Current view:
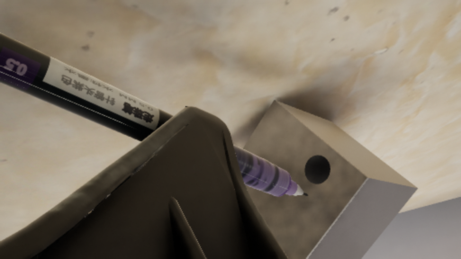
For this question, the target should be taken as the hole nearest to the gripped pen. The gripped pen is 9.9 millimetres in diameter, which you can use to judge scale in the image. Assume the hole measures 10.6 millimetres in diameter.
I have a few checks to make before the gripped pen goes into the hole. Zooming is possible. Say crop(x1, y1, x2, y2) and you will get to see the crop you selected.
crop(220, 129, 350, 259)
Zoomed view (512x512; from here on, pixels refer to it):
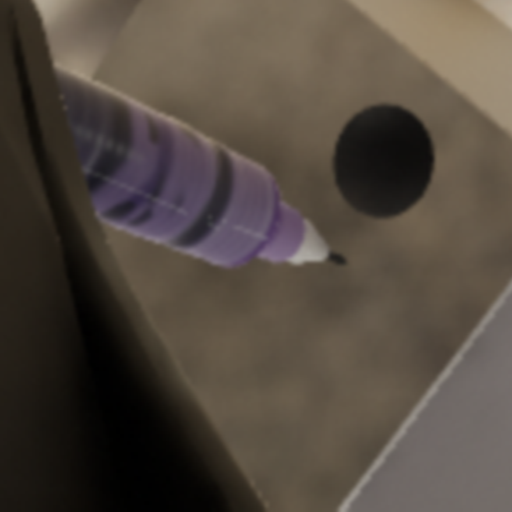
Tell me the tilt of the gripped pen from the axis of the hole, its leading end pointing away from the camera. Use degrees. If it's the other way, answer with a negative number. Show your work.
Leading end at (345, 262)
30 mm back along its center line: (118, 161)
If it were straight, that would be at (141, 240)
The difference has a component of 40.8 px farther from the camera
At about 9.85 px/mm, that's 40.8 / 9.85 = 4.1 mm
Its rear end leans asin(4.1 / 30) = 8° that way, so its leading end points closer to the camera
Final answer: -8
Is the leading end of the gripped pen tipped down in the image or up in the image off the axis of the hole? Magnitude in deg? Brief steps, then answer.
Leading end at (345, 262)
30 mm back along its center line: (118, 161)
If it were straight, that would be at (141, 240)
The difference has a component of 73.6 px up in the image
At about 12.72 px/mm, that's 73.6 / 12.72 = 5.8 mm
Its rear end leans asin(5.8 / 30) = 11° that way, so its leading end points down in the image
Final answer: 11 degrees down
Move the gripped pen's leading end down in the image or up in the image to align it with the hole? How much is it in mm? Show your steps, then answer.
Leading end at (345, 262), hole at (382, 160)
Gap along the axis ≈ 2.3 mm
Pushed straight in, it lands at (358, 264)
Its miss has a component of 106.1 px down in the image
Scale that way ≈ 10.91 px/mm
Offset = 106.1 / 10.91 = 9.7 mm
Final answer: 9.7 mm up
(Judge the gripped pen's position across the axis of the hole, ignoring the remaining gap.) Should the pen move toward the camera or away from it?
toward
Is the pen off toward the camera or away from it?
away
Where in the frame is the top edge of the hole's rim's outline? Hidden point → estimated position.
(390, 104)
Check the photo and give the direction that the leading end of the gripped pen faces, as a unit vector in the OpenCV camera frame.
[0.72, 0.36, 0.60]
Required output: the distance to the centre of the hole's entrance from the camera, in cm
15.7 cm
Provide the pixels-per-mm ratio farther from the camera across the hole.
9.5
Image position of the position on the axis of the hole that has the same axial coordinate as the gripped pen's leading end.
(369, 158)
